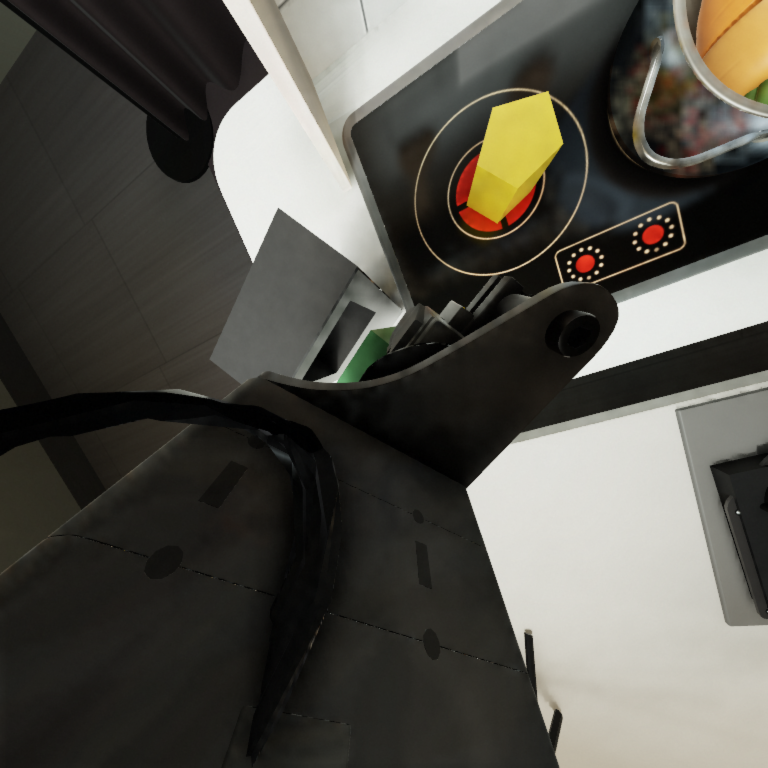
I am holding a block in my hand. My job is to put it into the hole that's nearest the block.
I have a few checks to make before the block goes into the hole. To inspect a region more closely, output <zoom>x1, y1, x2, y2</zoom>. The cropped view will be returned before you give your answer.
<zoom>220, 210, 420, 410</zoom>
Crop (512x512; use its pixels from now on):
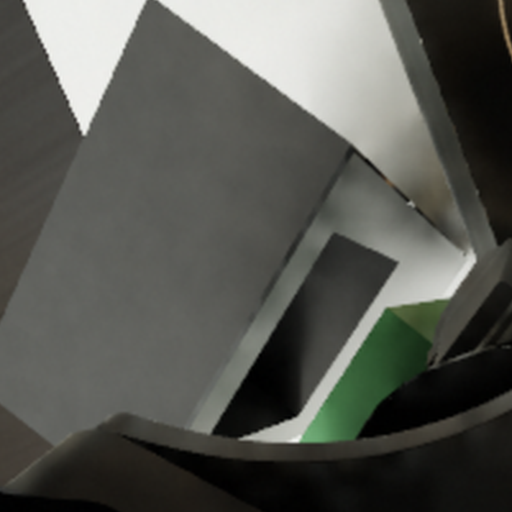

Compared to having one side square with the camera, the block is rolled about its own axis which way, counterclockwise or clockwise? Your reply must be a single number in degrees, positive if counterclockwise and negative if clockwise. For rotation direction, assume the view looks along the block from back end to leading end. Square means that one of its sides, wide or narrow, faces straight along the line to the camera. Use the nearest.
+22
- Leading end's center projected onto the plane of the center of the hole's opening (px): (305, 344)

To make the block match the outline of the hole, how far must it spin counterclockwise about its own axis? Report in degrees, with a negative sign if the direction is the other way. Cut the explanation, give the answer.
-7

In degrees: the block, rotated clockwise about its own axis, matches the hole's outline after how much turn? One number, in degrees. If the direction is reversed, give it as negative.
+7
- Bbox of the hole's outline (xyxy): [197, 231, 399, 454]
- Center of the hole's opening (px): (311, 345)
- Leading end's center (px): (364, 389)

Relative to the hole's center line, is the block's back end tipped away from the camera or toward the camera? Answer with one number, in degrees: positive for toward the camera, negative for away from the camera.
+1

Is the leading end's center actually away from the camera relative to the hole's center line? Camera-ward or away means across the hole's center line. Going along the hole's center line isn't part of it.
No

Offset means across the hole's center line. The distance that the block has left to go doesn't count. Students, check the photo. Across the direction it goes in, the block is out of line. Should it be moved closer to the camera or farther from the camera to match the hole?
Farther
